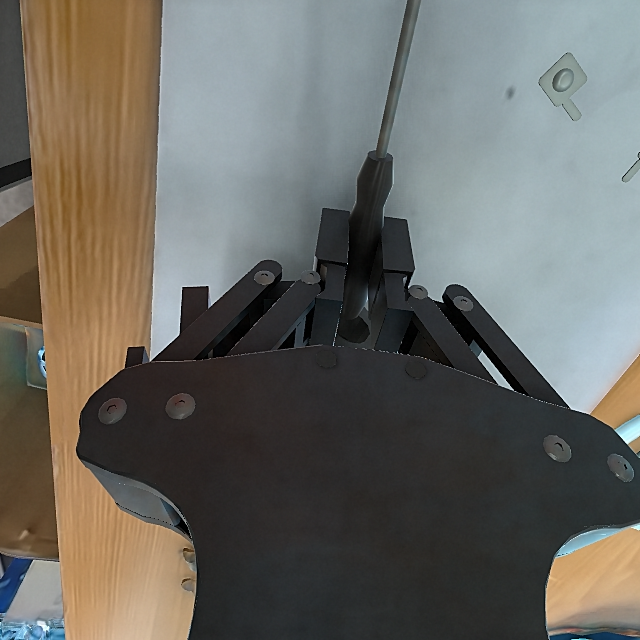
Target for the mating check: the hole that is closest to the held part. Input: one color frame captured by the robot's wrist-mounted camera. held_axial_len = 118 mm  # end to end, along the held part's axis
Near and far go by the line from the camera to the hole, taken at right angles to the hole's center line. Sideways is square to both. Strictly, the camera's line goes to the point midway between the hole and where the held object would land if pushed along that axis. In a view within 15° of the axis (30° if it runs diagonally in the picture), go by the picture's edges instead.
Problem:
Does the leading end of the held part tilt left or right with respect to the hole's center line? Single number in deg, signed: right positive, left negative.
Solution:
14
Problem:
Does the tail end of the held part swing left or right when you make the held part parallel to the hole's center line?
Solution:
Right
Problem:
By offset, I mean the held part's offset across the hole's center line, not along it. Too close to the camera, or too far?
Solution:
Too far.
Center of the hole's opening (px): (350, 326)
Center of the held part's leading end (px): (346, 312)
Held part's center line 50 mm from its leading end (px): (380, 155)
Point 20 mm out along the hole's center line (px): (380, 280)
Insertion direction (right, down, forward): [-0.36, 0.64, 0.68]
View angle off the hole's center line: 48 deg
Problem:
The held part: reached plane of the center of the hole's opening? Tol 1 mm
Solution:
Yes
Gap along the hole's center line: 0.07 cm
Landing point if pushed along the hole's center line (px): (345, 314)
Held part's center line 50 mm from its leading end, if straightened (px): (433, 171)
